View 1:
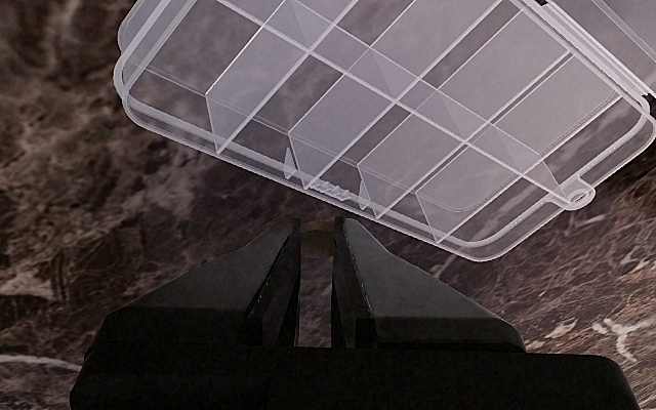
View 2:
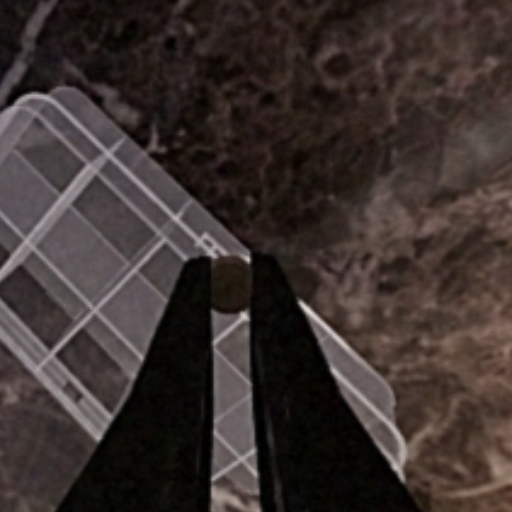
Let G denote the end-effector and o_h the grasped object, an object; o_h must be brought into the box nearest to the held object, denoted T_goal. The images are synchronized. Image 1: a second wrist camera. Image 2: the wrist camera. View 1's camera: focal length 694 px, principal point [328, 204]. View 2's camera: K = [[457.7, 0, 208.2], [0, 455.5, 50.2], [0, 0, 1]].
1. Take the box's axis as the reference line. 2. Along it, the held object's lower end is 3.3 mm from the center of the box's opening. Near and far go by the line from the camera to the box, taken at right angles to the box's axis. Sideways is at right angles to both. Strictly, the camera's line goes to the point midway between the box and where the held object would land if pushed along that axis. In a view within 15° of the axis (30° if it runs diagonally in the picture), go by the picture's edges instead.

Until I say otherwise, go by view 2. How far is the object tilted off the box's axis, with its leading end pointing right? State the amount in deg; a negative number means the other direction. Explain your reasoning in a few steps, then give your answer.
Leading end at [229, 276]
10 mm back along its center line: [230, 308]
If it were straight, that would be at [216, 308]
The difference has a component of 12.1 px right
At about 5.28 px/mm, that's 12.1 / 5.28 = 2.3 mm
Its back end leans asin(2.3 / 10) = 13° that way, so its leading end points left
So: -13
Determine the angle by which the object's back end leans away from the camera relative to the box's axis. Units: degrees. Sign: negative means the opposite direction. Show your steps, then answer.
Leading end at [229, 276]
10 mm back along its center line: [230, 308]
If it were straight, that would be at [216, 308]
The difference has a component of 5.5 px closer to the camera
At about 4.2 px/mm, that's 5.5 / 4.2 = 1.3 mm
Its back end leans asin(1.3 / 10) = 7° that way, so its leading end points farther from the camera
So: -7
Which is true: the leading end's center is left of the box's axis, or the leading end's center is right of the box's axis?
Right
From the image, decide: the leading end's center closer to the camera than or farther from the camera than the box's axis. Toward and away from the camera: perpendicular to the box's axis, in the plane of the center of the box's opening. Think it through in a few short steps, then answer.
View 2: leading end at [229, 276], box at [165, 313]
View 1: leading end at [318, 230], box at [385, 166]
Let g be the gap along the axis, d the offset away from view 2's camera, and s the offset to the right in view 2
s ≈ 9.4 mm
In view 2 it looks -12.7 mm out along the axis: 0.71 g + 0.71 d - 0.04 s = -12.7
In view 1 it looks 8.2 mm out along the axis: 0.77 g - 0.47 d - 0.44 s = 8.2
Solving: g = 3.4 mm, d = -20.7 mm
So: Closer
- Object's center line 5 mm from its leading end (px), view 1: [318, 247]
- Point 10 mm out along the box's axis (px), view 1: [398, 197]
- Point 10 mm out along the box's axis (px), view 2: [148, 345]
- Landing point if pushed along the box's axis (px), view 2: [232, 266]
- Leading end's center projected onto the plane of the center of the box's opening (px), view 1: [315, 220]
